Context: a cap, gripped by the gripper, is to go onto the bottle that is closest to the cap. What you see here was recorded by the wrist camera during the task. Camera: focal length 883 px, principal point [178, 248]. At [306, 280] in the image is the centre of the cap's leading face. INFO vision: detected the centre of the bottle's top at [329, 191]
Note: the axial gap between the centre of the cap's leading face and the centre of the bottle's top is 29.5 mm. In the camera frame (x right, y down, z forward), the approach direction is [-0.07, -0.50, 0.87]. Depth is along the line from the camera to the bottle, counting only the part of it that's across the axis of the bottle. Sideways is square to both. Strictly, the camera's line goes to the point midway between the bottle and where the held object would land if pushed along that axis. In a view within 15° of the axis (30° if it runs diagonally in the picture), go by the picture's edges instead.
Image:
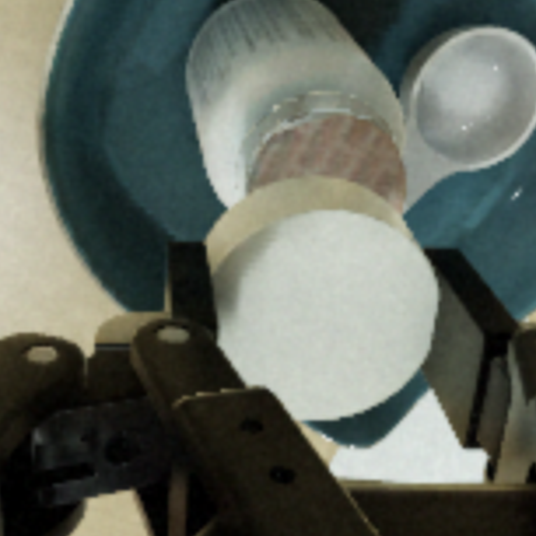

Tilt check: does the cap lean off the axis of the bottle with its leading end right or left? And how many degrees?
right, 0.3°

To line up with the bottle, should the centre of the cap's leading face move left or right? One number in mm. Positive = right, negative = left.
11.6

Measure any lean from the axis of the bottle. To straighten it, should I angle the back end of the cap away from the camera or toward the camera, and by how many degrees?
Away from the camera, 6.3 degrees

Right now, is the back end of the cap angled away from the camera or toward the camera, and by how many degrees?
Toward the camera, 6.3 degrees
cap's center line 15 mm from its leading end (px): [318, 317]
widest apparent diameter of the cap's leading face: 225 px
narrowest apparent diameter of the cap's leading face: 197 px
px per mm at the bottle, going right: 4.5
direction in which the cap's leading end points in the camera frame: [-0.02, -0.41, 0.91]
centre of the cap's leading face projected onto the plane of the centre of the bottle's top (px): [281, 212]
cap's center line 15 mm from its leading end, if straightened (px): [322, 324]
